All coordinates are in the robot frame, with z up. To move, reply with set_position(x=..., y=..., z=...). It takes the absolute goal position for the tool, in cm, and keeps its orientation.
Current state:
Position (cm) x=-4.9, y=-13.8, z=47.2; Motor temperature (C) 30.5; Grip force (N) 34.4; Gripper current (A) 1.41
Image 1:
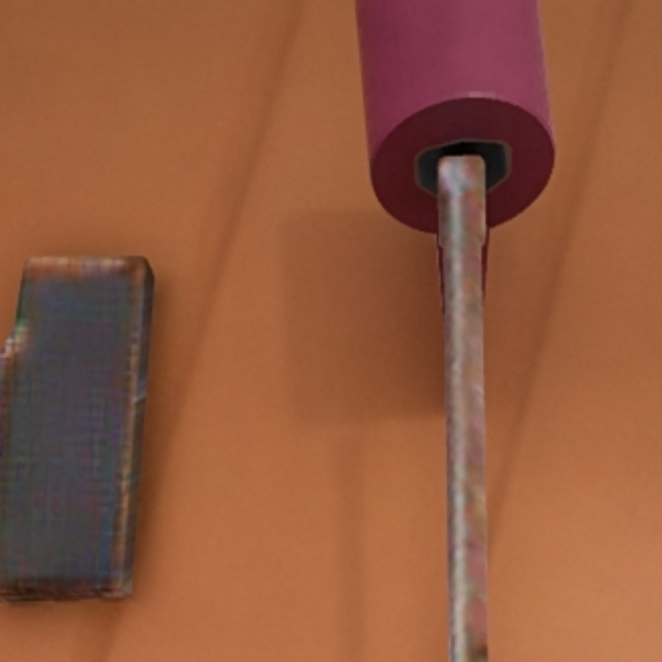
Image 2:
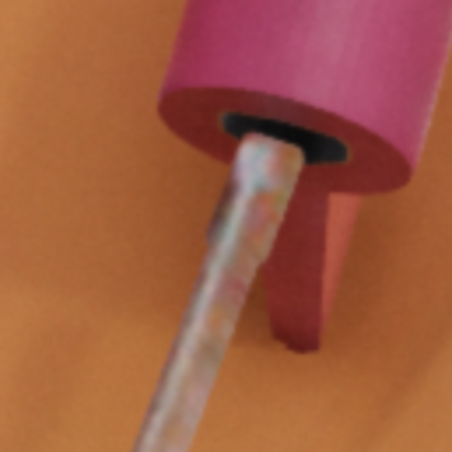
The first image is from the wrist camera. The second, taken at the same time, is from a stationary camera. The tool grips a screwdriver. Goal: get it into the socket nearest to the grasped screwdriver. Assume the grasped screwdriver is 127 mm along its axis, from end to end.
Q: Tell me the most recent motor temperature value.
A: 30.5 C
